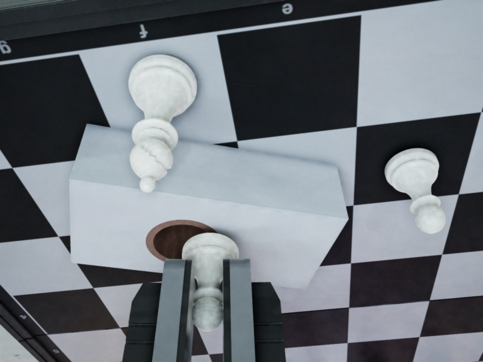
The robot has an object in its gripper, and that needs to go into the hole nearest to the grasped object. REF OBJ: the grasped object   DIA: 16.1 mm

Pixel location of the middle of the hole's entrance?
(184, 243)

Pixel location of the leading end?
(210, 250)

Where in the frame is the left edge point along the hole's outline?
(153, 242)

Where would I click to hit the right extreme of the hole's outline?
(214, 245)

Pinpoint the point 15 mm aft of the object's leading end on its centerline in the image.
(208, 293)

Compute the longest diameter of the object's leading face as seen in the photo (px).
56

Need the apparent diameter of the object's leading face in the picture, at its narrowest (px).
38

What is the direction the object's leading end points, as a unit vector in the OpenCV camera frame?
[-0.01, -0.63, 0.77]

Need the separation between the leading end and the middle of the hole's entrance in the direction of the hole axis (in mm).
3.6

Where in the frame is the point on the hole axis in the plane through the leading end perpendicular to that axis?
(183, 253)

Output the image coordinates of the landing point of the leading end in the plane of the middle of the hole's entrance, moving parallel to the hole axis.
(210, 240)

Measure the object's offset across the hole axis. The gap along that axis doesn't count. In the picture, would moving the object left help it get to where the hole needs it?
Yes

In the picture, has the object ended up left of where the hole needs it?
No

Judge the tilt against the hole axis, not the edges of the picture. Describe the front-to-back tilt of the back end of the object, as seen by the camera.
Leaning toward the camera

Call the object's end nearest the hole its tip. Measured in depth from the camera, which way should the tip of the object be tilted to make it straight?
Toward the camera

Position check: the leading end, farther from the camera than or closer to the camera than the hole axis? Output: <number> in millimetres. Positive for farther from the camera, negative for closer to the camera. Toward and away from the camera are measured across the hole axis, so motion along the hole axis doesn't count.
-2.1
